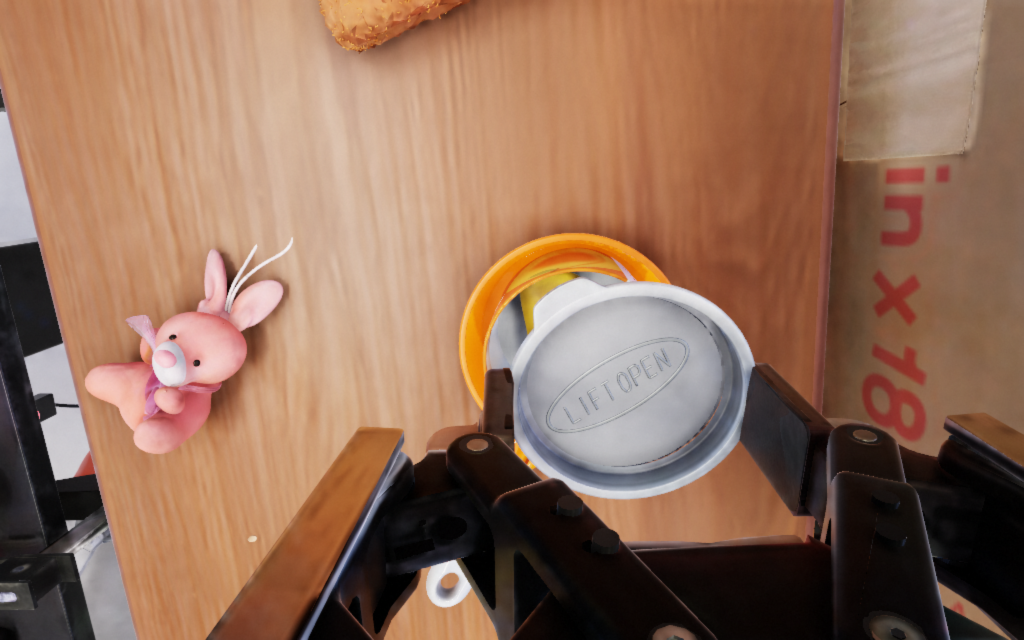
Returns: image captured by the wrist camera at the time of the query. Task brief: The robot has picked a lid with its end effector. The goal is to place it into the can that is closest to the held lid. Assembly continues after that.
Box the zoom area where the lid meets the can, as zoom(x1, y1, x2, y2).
zoom(450, 130, 950, 630)
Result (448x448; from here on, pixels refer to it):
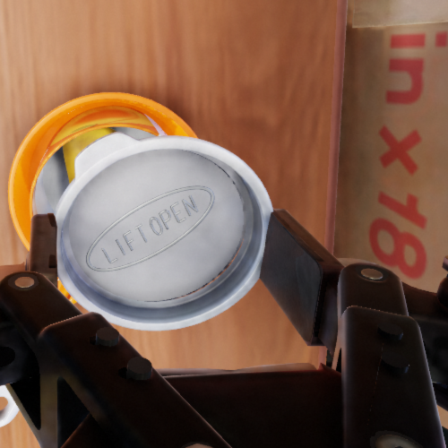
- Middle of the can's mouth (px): (114, 207)
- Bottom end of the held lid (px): (156, 227)
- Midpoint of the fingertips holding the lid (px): (154, 229)
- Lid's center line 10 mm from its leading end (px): (162, 244)
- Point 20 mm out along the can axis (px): (117, 224)
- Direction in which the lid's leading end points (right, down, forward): [-0.01, -0.40, 0.92]
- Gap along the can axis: 3.48 cm
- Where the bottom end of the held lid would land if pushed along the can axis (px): (144, 195)

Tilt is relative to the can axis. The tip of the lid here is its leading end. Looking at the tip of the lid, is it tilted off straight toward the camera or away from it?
Toward

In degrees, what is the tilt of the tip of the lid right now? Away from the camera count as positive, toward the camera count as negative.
-10.7°

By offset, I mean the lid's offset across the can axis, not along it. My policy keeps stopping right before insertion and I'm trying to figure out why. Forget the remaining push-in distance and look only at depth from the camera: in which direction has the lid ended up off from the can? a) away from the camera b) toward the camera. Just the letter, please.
b
